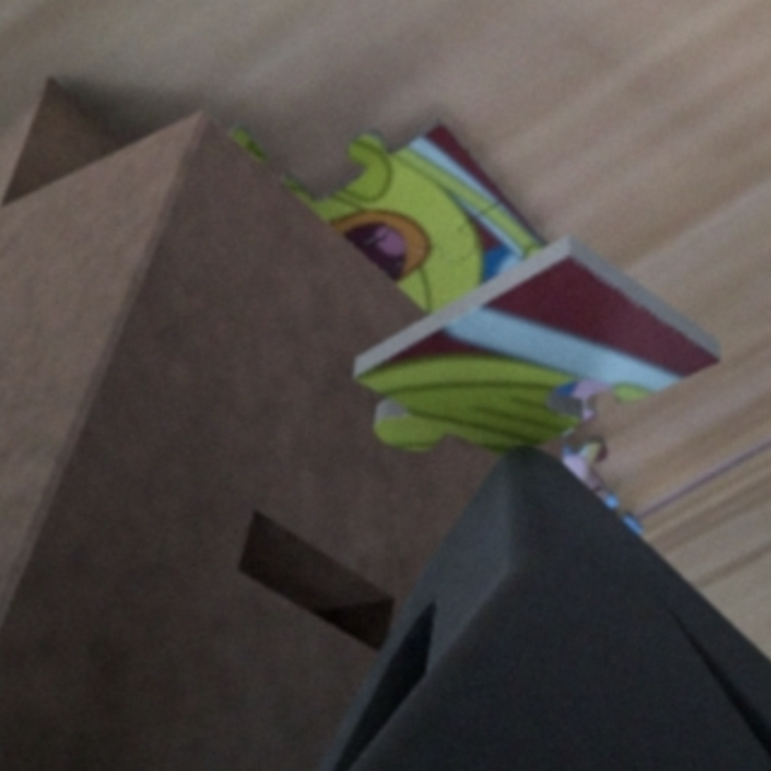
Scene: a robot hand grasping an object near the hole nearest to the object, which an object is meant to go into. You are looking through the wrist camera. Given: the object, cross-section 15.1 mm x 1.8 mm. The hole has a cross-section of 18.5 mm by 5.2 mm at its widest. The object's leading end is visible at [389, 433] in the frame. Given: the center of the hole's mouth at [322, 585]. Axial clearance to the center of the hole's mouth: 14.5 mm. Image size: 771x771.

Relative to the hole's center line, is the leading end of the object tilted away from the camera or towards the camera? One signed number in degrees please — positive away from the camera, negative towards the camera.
7
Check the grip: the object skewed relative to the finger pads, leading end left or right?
Left
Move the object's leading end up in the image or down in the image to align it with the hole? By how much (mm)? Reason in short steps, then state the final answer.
Leading end at [389, 433], hole at [322, 585]
Gap along the axis ≈ 14.5 mm
Pushed straight in, it lands at [251, 469]
Its miss has a component of 128.3 px up in the image
Scale that way ≈ 12.39 px/mm
Offset = 128.3 / 12.39 = 10.4 mm
=> 10.4 mm down
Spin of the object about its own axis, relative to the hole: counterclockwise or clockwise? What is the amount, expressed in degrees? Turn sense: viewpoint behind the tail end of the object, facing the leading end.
3 deg counterclockwise
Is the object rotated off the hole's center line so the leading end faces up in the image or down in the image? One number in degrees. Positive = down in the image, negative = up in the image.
9
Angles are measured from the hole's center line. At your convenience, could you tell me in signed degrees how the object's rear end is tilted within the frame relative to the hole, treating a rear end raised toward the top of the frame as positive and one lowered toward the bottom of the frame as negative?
+9°
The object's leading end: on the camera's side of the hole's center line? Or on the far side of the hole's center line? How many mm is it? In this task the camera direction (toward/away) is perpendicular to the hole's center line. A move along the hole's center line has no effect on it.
5.9 mm to the camera's side
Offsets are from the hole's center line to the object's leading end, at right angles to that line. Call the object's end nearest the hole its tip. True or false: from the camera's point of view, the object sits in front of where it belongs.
True
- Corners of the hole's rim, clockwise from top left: [254, 508], [395, 598], [384, 655], [237, 570]
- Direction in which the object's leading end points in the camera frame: [-0.72, 0.44, 0.54]
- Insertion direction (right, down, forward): [-0.83, 0.29, 0.48]
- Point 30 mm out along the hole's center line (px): [635, 527]
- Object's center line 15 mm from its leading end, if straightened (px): [557, 390]
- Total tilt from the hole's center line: 11 deg
